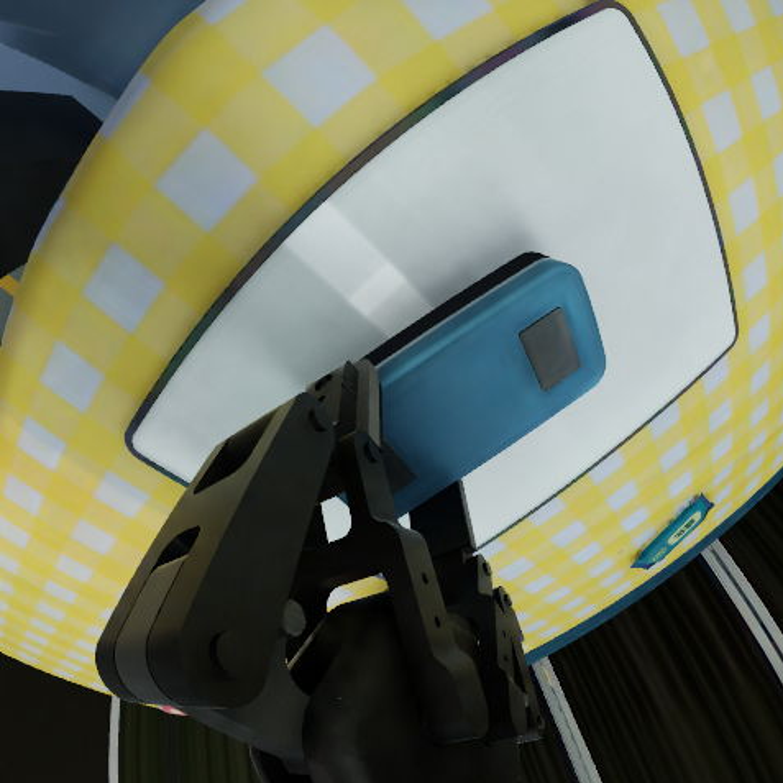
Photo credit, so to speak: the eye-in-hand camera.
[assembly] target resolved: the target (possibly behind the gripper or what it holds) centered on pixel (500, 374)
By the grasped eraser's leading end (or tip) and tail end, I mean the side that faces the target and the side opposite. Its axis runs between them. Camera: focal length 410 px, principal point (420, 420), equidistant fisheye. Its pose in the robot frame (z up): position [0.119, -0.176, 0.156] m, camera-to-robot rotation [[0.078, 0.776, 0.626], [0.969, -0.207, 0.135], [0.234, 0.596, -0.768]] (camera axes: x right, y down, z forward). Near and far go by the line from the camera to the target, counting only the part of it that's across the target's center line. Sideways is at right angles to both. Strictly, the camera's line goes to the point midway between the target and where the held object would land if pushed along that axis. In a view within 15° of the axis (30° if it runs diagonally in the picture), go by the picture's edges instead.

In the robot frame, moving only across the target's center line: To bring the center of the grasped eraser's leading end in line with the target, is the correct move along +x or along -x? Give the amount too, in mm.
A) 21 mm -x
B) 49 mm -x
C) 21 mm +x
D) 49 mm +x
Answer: C

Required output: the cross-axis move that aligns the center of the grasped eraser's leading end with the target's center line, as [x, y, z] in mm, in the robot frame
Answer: [20.6, 33.1, 0.0]

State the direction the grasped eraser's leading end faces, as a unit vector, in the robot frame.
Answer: [0.06, -0.07, -1.00]

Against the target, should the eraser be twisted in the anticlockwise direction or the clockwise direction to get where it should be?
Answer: anticlockwise

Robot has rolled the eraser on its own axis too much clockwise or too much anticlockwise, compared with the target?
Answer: clockwise

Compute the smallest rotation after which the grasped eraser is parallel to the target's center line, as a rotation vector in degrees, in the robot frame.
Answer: [4, 3, 0]

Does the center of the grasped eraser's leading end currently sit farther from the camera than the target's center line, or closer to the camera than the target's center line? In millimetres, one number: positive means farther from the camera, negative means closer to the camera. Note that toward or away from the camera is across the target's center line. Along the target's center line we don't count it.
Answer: -34

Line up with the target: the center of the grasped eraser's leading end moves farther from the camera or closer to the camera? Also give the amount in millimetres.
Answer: farther, 34 mm

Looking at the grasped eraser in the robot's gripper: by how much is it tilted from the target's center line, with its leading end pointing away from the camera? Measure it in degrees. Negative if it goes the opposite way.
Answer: 1

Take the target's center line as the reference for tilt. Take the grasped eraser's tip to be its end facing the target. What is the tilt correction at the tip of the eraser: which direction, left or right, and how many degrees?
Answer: Right, 5°

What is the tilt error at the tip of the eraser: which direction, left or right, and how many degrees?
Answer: Left, 5°

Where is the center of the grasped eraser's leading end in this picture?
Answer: (446, 378)

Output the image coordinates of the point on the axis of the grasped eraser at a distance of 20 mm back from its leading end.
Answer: (466, 404)

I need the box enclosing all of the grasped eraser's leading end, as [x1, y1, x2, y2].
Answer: [283, 241, 579, 495]

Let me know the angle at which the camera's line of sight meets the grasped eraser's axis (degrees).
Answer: 35°

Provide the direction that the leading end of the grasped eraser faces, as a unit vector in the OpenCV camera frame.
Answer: [-0.29, -0.53, 0.79]

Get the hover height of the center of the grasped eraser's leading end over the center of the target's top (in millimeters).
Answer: 25 mm

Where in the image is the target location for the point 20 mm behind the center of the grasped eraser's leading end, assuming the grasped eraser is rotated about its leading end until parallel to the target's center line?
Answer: (463, 408)

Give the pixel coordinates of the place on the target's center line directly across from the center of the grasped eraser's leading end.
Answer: (521, 404)

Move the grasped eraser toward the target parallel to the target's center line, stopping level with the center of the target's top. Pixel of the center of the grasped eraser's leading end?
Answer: (430, 348)

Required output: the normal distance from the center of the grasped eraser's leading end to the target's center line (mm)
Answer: 39 mm
